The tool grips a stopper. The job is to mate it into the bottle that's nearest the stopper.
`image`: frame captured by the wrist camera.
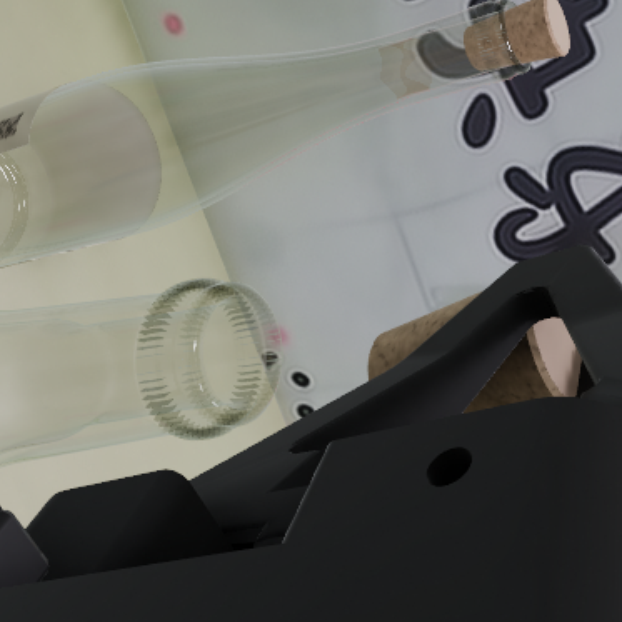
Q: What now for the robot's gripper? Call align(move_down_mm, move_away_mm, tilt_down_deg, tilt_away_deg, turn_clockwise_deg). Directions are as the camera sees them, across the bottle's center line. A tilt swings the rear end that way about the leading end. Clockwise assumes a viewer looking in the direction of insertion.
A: align(-8.9, 0.1, 7, 1, 0)
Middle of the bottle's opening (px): (243, 351)
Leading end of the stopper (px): (391, 379)
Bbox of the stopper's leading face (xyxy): [364, 332, 416, 428]
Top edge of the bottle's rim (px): (239, 295)
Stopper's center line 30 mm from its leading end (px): (540, 340)
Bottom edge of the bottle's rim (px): (246, 409)
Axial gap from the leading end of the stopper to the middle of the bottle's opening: 33.9 mm
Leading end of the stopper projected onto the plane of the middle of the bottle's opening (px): (245, 397)
